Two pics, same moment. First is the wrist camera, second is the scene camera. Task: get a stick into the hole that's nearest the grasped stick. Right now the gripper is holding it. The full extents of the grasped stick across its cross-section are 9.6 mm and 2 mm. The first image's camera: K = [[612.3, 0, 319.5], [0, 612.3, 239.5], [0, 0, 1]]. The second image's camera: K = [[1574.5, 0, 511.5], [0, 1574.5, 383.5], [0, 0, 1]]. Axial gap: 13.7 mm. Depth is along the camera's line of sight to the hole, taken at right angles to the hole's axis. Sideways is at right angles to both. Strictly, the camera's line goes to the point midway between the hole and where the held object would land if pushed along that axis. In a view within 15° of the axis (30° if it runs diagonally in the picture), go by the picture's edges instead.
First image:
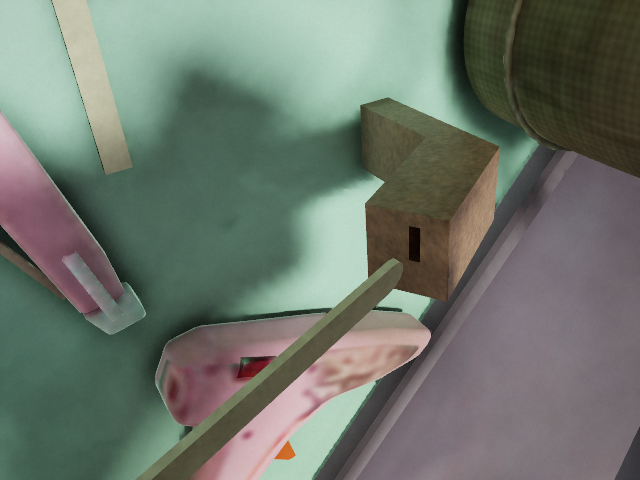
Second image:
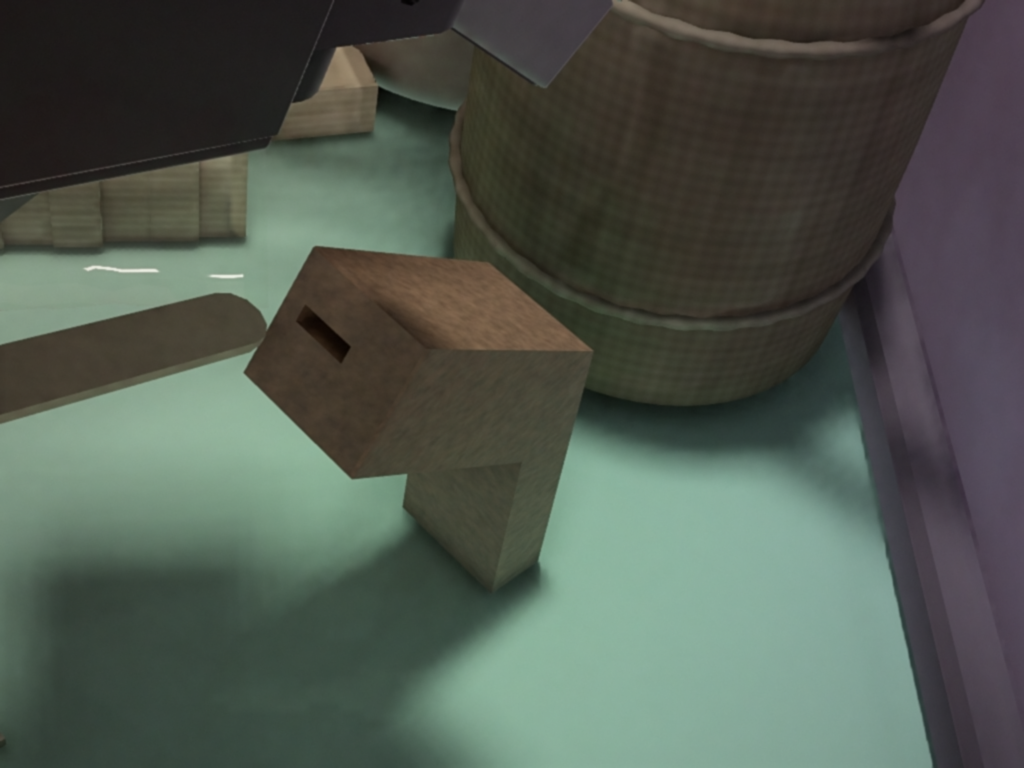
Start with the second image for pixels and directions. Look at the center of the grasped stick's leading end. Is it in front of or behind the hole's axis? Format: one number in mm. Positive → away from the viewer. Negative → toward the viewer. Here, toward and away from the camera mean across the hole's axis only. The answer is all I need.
0.7
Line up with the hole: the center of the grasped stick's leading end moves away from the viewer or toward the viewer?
toward
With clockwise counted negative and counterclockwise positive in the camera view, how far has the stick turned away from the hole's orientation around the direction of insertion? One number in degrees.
-11°
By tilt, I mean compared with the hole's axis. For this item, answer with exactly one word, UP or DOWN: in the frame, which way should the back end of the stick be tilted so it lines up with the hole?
UP
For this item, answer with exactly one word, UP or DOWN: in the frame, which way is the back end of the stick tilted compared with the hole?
DOWN
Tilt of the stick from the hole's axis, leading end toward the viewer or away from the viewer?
toward
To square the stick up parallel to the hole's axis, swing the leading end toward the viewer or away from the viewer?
away
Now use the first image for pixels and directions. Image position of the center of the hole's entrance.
[414, 244]
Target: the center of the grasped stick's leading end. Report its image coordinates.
[399, 267]
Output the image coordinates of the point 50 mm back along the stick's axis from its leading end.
[254, 397]
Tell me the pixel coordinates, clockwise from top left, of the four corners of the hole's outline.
[408, 226], [420, 228], [419, 262], [408, 260]
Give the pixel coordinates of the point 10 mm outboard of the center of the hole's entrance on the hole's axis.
[400, 264]
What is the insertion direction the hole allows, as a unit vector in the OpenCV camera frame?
[0.47, -0.50, 0.73]
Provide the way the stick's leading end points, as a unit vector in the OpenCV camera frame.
[0.65, -0.49, 0.58]
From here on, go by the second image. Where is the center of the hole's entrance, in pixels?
[323, 333]
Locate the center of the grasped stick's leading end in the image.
[257, 315]
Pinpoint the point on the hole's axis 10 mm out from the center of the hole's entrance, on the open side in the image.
[278, 332]
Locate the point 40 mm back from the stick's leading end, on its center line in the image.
[20, 378]
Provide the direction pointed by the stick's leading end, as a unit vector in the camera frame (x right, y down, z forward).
[0.59, -0.22, 0.77]
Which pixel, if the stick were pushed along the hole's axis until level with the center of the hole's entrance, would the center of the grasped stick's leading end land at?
[319, 318]
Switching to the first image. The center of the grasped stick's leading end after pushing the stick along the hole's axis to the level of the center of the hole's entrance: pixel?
[419, 239]
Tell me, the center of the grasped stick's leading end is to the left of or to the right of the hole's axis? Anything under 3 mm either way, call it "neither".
neither
